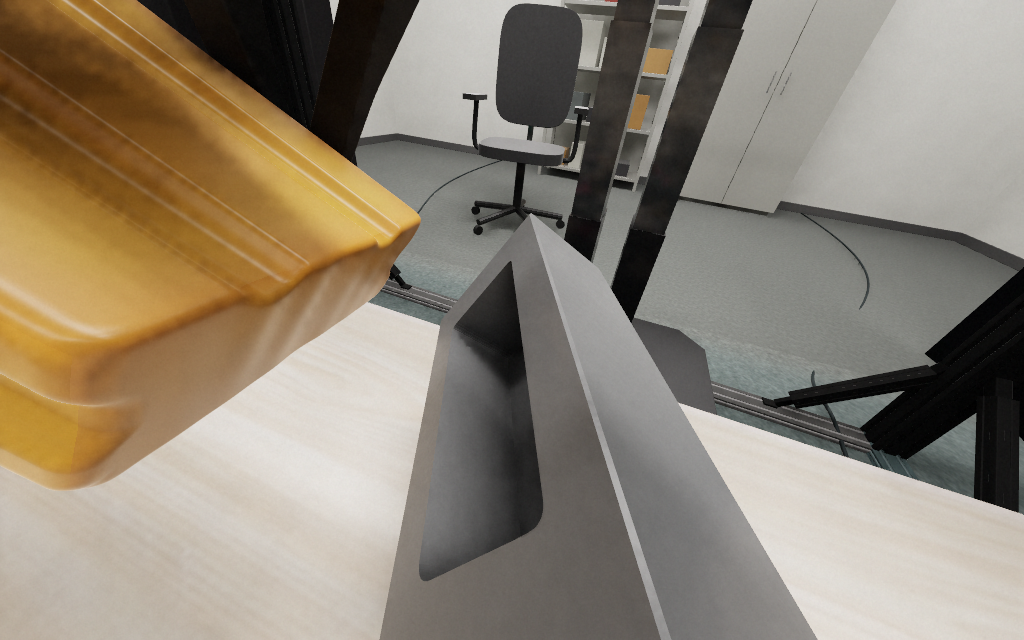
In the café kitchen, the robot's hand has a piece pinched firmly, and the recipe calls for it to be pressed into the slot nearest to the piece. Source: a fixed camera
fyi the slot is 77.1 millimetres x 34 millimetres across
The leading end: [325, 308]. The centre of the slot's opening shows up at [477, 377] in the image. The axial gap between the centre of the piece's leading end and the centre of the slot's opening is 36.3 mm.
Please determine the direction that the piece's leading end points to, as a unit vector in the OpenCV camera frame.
[0.80, 0.58, 0.16]

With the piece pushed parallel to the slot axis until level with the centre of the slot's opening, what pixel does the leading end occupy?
[481, 384]

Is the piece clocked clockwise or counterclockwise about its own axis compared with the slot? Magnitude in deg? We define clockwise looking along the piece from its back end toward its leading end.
Counterclockwise, 1°

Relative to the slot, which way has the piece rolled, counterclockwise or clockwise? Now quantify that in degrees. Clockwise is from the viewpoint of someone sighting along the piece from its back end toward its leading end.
Counterclockwise, 1°

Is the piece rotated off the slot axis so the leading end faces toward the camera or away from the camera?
Toward

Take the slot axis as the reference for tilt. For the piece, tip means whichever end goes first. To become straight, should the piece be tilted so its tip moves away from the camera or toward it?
It should be tilted so its tip moves away from the camera.

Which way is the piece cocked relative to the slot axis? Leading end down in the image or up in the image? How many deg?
Down, 8°

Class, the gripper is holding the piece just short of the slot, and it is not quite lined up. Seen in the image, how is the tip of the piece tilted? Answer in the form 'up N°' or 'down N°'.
down 8°

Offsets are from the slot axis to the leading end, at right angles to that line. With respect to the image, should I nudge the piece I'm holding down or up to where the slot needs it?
up

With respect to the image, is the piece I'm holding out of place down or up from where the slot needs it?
down

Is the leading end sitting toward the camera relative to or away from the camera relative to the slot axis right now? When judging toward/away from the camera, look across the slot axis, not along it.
Toward

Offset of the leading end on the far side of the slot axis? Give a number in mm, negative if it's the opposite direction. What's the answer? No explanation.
-4.1
